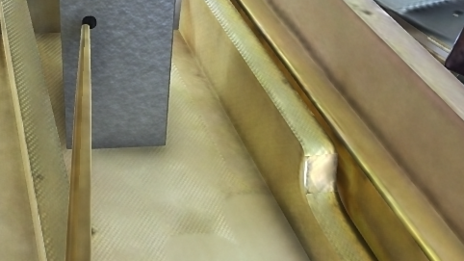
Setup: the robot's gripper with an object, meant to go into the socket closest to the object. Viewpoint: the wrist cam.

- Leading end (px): (85, 27)
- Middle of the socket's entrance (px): (89, 22)
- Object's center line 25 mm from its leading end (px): (84, 66)
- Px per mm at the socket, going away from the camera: 2.6
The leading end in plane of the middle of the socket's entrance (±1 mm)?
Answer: No
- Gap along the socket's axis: 4 mm
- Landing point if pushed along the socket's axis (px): (84, 21)
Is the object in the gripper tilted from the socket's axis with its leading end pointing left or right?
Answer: Right
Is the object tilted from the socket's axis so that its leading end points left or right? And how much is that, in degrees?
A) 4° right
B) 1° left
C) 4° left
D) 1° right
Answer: A
